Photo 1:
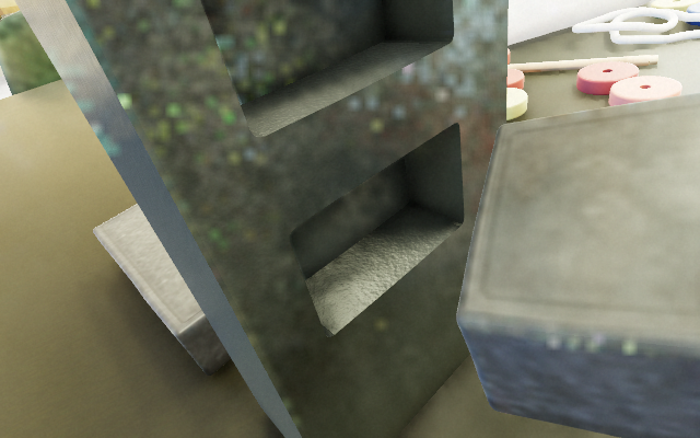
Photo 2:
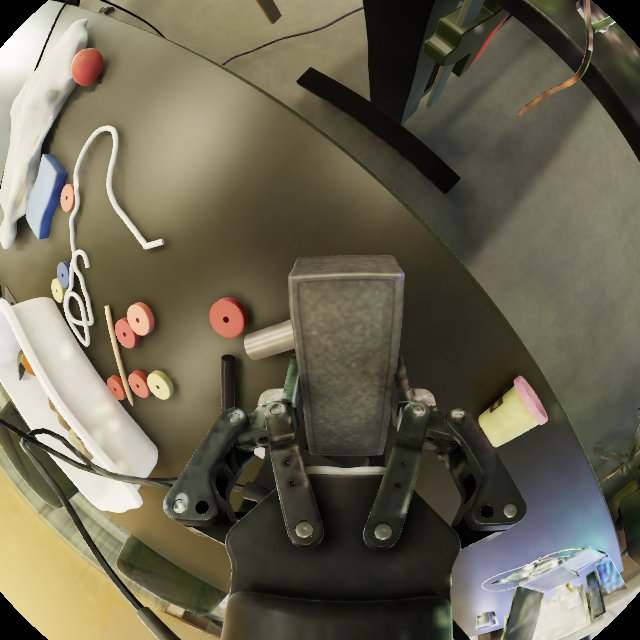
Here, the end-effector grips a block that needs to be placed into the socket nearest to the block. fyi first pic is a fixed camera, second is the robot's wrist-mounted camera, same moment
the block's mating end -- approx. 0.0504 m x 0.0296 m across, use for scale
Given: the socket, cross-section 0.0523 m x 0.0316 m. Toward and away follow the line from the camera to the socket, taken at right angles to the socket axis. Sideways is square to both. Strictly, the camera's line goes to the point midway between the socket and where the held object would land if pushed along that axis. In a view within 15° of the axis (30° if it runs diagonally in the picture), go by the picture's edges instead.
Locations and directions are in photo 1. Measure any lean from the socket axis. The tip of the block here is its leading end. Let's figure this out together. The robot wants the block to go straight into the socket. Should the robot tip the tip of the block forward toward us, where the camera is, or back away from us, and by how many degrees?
Back away from us, 9 degrees.
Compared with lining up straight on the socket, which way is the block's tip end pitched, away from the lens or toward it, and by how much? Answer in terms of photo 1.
Toward the lens, 9°
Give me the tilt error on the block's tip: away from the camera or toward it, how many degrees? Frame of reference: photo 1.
Toward the camera, 9°
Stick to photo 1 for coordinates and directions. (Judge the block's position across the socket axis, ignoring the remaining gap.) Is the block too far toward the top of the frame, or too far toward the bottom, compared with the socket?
Too far toward the top
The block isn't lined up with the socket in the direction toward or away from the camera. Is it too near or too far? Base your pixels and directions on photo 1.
Too far
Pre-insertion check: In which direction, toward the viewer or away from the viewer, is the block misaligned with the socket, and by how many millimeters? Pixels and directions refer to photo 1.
Away from the viewer, 1.6 mm
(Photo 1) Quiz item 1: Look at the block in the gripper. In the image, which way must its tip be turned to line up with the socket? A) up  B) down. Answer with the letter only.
A
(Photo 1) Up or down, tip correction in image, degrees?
Up 23°
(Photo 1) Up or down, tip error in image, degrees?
Down 23°
